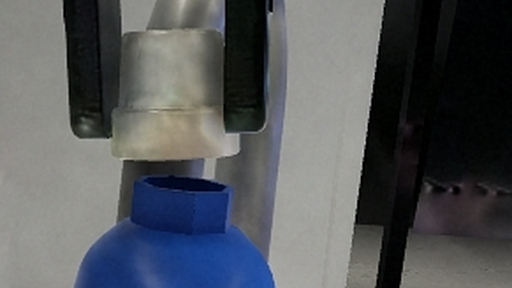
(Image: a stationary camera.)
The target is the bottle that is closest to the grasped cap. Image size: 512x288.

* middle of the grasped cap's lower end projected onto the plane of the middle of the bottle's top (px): [172, 182]
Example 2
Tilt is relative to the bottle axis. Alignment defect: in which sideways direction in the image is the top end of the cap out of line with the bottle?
Left
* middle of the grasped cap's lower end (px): [175, 155]
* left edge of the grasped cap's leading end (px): [110, 156]
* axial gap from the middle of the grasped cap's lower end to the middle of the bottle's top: 5 mm
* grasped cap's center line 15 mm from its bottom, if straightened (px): [182, 76]
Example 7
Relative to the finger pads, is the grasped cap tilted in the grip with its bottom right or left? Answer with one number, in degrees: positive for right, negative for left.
-1
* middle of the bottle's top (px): [184, 183]
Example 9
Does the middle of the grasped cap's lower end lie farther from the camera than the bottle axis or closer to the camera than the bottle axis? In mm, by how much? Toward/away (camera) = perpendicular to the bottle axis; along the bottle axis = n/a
Hard to tell from this view: somewhere between 8 mm closer and 2 mm farther. A closer look or another angle would help.
